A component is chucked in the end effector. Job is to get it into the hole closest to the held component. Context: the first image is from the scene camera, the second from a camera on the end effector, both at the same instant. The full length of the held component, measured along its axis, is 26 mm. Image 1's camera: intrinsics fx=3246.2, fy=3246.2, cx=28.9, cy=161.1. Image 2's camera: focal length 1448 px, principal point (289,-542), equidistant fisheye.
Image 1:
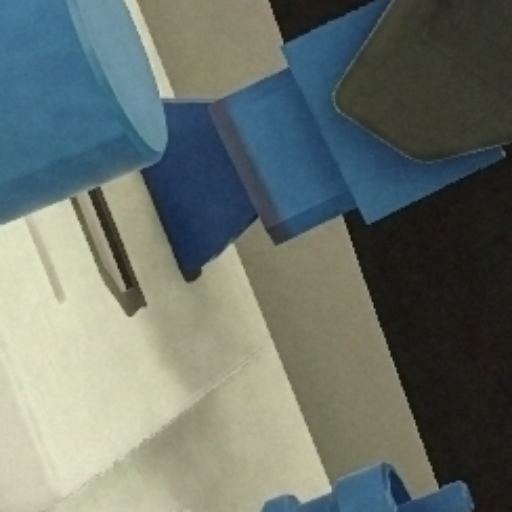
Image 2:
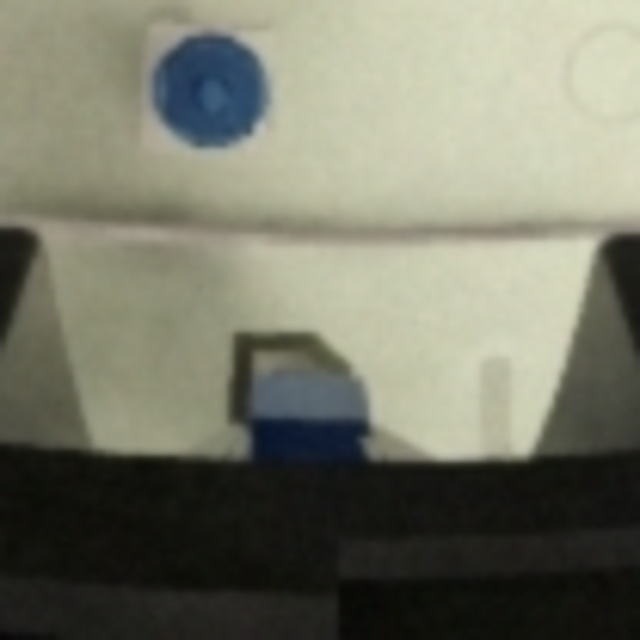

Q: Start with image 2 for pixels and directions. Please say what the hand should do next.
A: Tilt the component's tail end 5° right and 4° up in the image, pivoting on its leading end. Move the component 2.2 mm down in the image. Then push it straight in.
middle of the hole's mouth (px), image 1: (94,213)
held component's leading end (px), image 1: (242,175)
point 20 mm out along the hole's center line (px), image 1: (260,147)
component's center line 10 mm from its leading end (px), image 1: (325,135)
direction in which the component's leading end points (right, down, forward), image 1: [-0.88, 0.44, 0.16]
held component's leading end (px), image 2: (304,432)
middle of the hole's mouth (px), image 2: (290,417)
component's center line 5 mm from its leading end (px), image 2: (304,445)
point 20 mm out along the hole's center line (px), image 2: (302,455)
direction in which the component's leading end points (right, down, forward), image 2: [0.01, 0.34, 0.94]
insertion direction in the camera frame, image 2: [-0.07, 0.41, 0.91]
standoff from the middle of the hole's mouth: 17.1 mm
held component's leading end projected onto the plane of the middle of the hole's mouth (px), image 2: (293,401)
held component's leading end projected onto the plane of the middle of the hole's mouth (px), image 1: (100,232)
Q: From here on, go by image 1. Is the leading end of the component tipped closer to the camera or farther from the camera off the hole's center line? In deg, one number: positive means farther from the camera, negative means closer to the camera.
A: -5
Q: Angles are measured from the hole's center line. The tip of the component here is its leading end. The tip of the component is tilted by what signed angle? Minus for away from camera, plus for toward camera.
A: +5°
